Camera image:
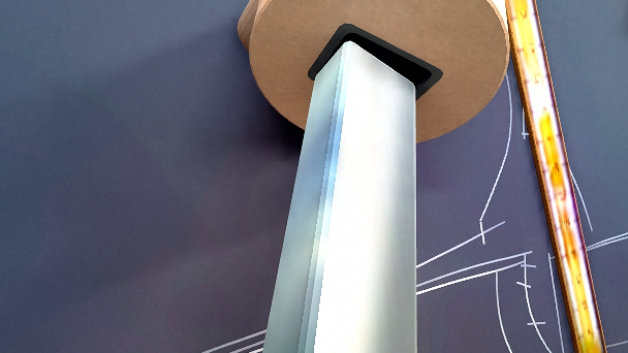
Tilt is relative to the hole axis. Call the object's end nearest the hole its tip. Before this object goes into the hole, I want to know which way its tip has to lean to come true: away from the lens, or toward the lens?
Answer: Toward the lens

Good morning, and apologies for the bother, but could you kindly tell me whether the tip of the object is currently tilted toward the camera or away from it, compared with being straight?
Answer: Away

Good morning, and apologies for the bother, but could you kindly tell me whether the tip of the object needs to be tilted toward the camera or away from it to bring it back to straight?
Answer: Toward

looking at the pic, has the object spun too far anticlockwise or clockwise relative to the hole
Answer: clockwise

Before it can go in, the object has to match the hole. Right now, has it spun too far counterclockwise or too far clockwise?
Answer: clockwise

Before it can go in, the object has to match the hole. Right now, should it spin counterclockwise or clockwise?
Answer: counterclockwise

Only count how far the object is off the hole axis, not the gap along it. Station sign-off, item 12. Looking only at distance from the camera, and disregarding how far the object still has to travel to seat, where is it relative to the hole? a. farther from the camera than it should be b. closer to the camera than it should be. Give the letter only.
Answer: b

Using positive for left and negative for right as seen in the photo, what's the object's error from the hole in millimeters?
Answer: +3.9 mm

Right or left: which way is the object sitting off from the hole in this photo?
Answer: left
